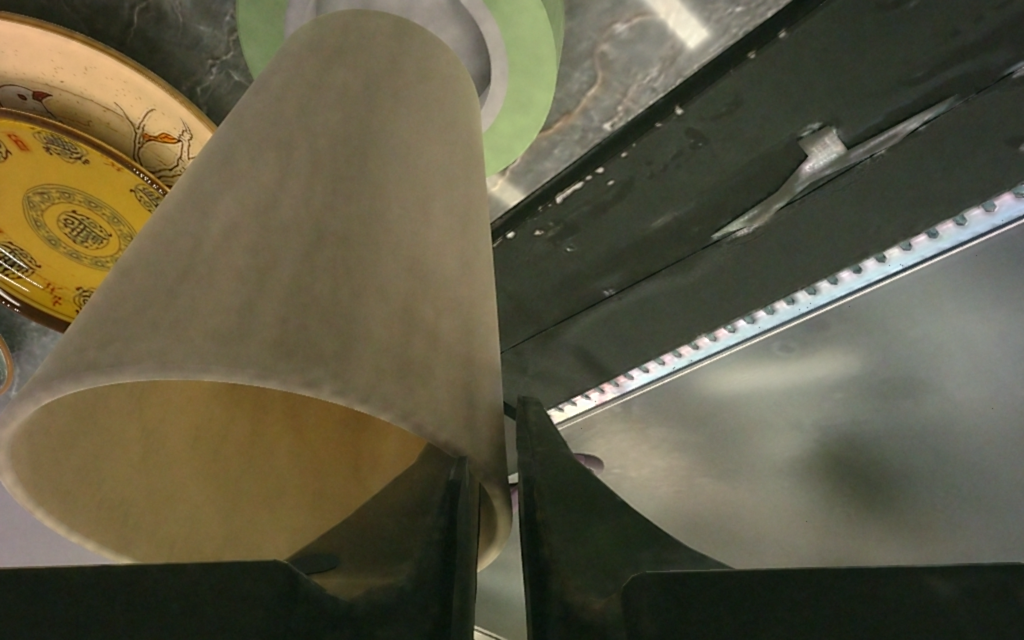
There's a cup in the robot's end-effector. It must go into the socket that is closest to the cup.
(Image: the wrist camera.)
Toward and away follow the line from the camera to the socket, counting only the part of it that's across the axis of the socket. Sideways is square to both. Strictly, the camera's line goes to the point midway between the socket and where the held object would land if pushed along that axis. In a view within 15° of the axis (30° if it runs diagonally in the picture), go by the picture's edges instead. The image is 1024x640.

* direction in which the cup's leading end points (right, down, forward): [0.03, -0.76, 0.65]
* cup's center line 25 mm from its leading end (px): [363, 157]
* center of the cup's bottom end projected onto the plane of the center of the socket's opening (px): [405, 44]
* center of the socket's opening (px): [396, 63]
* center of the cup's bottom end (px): [378, 105]
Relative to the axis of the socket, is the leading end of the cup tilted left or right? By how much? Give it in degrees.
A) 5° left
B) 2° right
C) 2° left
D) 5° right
A
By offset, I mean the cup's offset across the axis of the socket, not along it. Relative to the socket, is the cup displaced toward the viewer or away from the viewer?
Toward the viewer
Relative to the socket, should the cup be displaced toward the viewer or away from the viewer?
Away from the viewer
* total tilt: 6°
